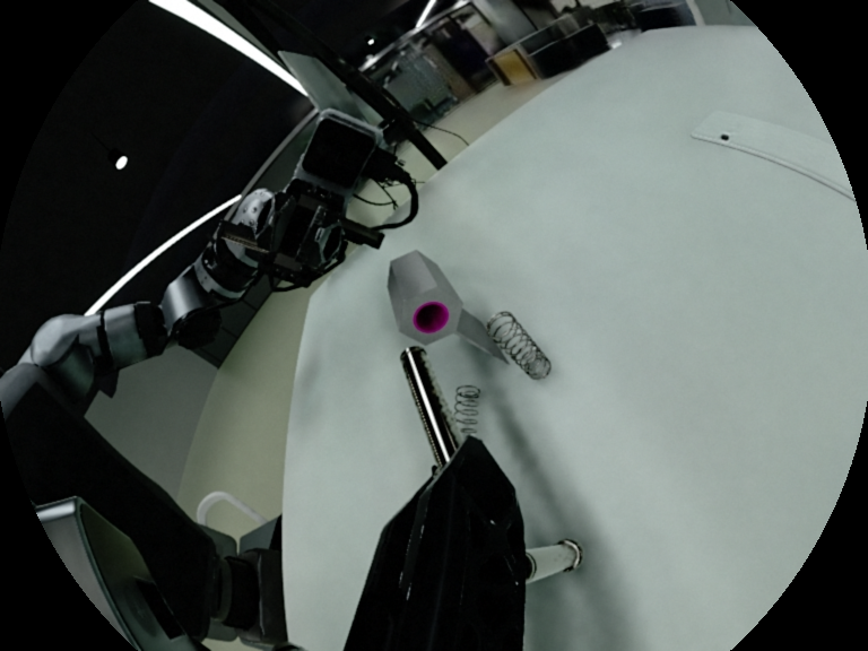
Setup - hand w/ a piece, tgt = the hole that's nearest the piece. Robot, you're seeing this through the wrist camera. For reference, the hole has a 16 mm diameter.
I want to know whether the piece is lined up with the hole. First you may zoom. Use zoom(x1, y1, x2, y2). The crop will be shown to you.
zoom(300, 250, 480, 430)
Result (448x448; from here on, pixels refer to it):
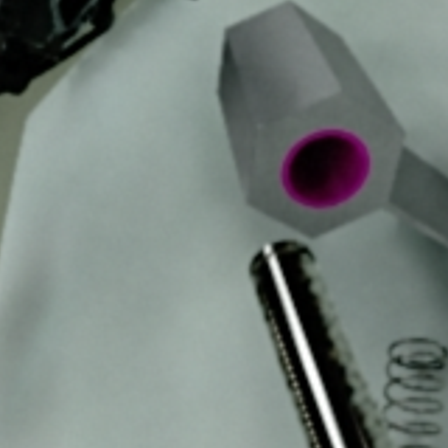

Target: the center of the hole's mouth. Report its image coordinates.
[326, 169]

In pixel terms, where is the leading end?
[280, 262]

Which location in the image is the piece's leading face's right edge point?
[311, 249]

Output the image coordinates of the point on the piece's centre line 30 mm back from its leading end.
[332, 400]

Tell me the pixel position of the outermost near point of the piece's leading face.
[271, 240]

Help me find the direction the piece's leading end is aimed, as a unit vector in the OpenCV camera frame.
[-0.31, -0.63, 0.71]

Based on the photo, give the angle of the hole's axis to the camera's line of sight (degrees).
35°

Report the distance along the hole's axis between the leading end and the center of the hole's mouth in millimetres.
24.7 mm

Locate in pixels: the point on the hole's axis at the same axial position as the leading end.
[358, 242]

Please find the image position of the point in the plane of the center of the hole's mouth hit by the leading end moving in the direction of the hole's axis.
[257, 186]

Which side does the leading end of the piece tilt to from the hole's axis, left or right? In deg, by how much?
Left, 2°

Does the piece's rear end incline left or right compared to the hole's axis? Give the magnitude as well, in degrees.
Right, 2°

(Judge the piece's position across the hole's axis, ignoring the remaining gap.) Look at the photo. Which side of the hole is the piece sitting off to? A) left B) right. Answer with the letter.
A

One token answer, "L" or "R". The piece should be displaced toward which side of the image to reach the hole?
R

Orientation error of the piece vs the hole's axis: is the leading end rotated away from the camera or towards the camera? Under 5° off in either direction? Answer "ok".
Towards
